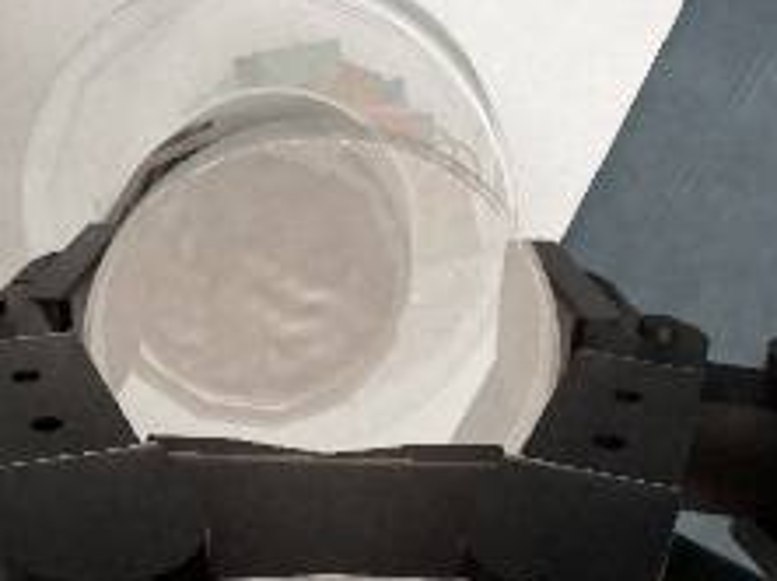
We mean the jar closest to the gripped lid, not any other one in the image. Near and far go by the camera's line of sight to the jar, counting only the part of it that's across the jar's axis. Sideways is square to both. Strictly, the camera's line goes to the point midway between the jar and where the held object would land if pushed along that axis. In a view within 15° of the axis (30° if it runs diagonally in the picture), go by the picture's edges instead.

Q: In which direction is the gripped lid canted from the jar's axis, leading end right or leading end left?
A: left
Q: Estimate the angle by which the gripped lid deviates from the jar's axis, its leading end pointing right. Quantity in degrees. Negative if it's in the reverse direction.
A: -5
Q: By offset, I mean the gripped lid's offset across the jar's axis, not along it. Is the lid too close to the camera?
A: Yes.
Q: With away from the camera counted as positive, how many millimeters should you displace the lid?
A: 9 mm
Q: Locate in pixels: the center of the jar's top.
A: (246, 287)
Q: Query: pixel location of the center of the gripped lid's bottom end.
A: (320, 346)
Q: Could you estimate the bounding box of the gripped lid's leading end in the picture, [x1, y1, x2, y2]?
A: [94, 119, 546, 537]
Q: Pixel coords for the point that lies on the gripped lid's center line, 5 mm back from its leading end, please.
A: (320, 362)
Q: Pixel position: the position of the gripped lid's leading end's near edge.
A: (404, 132)
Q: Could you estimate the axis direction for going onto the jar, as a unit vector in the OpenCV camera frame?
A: [0.05, -0.30, 0.95]
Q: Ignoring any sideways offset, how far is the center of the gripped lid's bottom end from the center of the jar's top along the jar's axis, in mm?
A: 34 mm
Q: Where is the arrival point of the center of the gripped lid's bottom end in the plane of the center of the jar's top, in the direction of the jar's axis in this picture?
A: (341, 264)
